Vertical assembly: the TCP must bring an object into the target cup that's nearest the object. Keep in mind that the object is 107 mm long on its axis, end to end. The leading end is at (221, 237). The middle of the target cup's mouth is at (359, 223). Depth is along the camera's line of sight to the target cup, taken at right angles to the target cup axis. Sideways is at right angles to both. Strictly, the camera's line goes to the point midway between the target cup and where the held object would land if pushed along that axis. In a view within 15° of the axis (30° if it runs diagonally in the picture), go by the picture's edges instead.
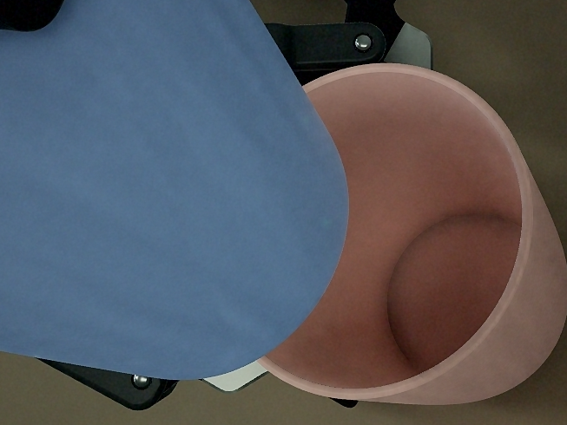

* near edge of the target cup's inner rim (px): (500, 300)

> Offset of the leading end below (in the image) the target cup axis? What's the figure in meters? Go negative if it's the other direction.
0.0169

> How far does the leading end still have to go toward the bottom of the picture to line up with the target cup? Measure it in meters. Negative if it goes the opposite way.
-0.0169
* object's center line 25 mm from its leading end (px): (144, 183)

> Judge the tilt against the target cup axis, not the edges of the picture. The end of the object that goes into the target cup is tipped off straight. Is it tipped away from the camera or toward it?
toward

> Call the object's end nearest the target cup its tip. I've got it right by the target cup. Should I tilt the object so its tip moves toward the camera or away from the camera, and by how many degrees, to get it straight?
Tip away from the camera, 7°

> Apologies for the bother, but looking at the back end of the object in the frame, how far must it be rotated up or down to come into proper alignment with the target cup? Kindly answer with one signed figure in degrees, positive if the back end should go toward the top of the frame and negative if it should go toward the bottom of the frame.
-5°

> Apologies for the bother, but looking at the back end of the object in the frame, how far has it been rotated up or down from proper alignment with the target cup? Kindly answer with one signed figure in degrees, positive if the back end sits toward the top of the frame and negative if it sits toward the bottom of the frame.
+5°
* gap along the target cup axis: 0.0455 m
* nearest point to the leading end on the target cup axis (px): (271, 163)

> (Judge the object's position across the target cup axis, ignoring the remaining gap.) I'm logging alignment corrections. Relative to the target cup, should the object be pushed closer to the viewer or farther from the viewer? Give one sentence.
It should be pushed closer to the viewer.
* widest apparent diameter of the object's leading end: 291 px
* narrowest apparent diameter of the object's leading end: 222 px
